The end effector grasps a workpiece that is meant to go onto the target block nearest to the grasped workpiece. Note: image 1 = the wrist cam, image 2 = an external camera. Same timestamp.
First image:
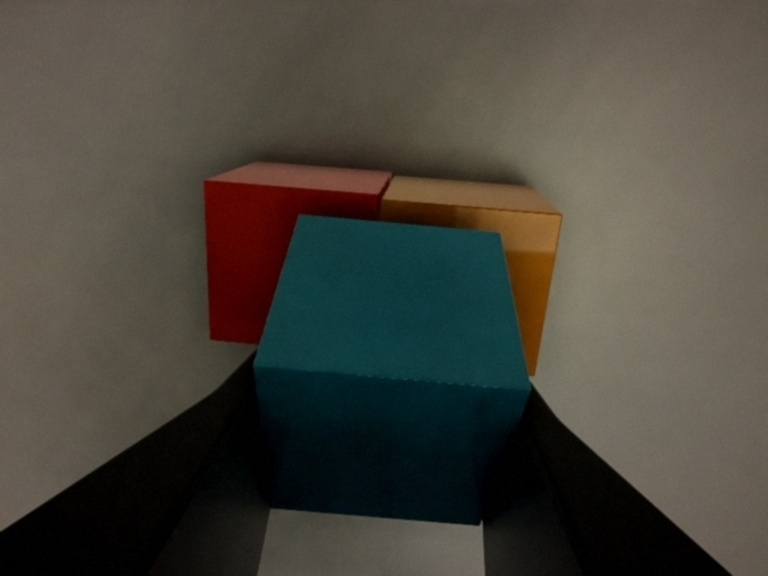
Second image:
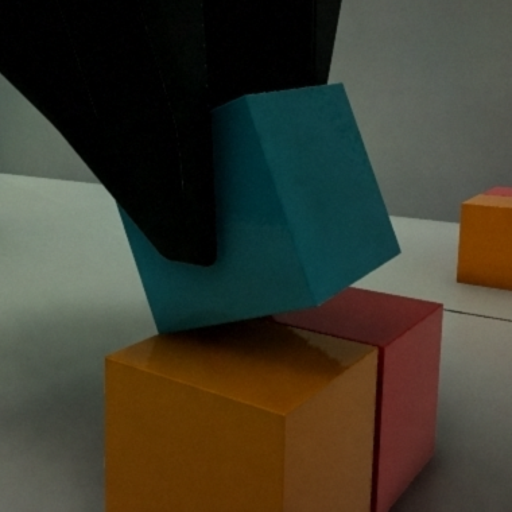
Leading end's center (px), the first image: (391, 298)
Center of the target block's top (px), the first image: (461, 291)
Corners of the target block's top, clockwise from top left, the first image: (380, 197), (564, 213), (535, 378), (369, 361)
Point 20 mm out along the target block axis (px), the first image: (464, 325)
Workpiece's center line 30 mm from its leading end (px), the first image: (385, 409)
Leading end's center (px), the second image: (281, 293)
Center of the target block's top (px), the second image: (243, 351)
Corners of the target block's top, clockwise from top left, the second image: (102, 355), (216, 308), (380, 346), (285, 415)
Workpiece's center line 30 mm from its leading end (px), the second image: (237, 162)
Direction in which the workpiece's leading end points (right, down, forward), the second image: [0.31, 0.95, -0.05]
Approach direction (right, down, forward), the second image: [0.00, 0.99, 0.13]
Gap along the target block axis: 0.0084 m
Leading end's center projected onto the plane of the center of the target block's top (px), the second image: (280, 331)
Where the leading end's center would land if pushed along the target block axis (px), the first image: (394, 286)

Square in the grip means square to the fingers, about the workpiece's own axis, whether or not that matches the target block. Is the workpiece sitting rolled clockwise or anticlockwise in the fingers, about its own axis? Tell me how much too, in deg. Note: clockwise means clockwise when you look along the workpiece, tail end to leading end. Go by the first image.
Clockwise, 1.5°

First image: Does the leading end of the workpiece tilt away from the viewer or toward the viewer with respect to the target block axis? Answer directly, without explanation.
Toward

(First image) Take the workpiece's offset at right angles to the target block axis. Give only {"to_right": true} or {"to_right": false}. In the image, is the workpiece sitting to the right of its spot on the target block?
{"to_right": false}

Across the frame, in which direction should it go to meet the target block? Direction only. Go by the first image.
right

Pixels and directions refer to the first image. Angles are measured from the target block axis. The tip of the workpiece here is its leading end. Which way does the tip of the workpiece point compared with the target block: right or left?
Left

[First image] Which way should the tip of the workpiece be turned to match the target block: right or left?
Right

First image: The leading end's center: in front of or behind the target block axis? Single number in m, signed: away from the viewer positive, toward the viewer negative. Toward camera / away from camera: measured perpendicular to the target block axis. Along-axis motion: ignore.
-0.0003

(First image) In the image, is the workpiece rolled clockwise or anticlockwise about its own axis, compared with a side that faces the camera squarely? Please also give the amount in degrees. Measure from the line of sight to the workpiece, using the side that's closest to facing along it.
Clockwise, 2.4°

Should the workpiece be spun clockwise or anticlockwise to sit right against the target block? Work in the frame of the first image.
anticlockwise

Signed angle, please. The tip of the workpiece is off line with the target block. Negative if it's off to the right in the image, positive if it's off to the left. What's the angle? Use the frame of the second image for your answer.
-19.9°

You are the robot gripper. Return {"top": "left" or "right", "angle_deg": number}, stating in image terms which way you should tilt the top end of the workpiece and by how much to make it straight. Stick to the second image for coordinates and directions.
{"top": "right", "angle_deg": 19.9}
